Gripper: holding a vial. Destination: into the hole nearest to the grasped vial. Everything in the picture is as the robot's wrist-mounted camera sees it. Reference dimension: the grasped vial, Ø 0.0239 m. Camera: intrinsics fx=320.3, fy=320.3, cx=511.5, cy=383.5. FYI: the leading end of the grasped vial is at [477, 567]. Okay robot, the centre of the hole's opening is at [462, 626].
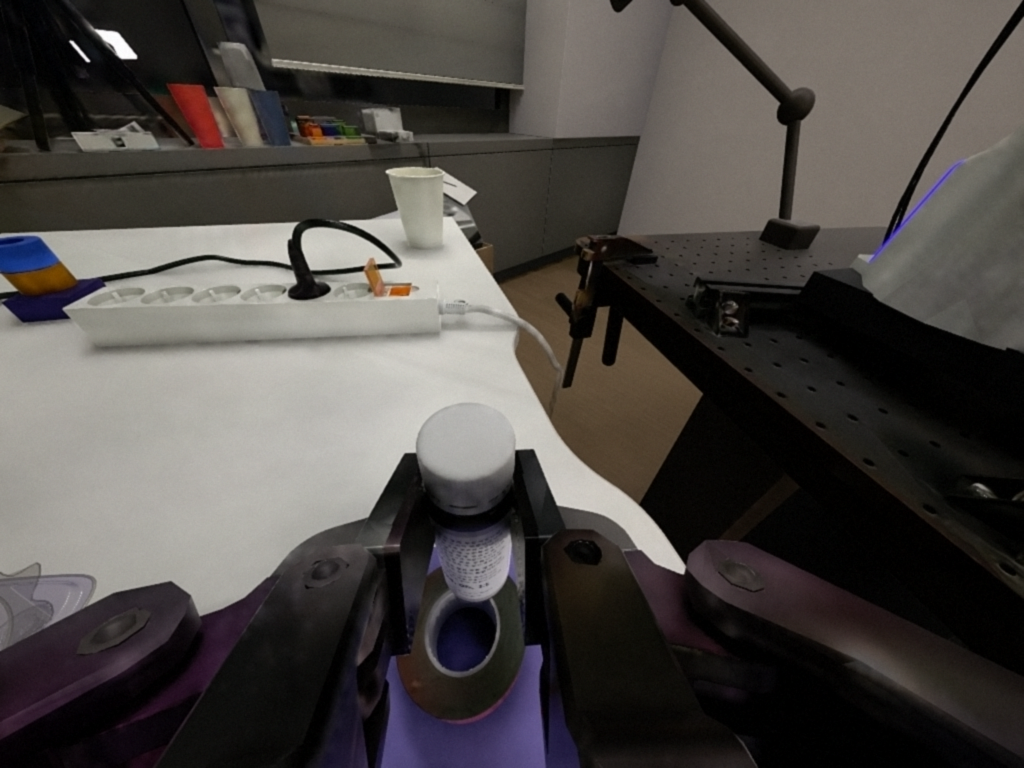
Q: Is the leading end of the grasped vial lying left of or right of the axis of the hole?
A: Right

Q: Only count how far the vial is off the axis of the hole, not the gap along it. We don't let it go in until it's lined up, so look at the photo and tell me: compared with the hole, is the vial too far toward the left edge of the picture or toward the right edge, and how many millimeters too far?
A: Toward the right edge, 9 mm

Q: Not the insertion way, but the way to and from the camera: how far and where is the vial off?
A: 11 mm too far from the camera

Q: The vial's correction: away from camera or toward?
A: Toward the camera.

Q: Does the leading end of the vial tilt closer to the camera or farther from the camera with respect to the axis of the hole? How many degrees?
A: Farther, 2°

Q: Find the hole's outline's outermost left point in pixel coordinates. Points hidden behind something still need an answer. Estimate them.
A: [428, 637]

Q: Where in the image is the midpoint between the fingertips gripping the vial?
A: [471, 484]

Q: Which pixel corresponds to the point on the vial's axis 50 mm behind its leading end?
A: [471, 501]

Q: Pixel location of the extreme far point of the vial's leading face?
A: [471, 536]

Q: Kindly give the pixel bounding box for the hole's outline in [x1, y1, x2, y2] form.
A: [428, 588, 496, 671]

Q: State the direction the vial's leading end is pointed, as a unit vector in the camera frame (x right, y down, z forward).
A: [-0.04, 0.74, 0.67]

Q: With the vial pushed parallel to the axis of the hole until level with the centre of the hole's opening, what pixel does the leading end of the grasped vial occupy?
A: [479, 591]

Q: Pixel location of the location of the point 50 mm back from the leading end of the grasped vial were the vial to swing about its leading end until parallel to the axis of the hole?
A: [471, 495]
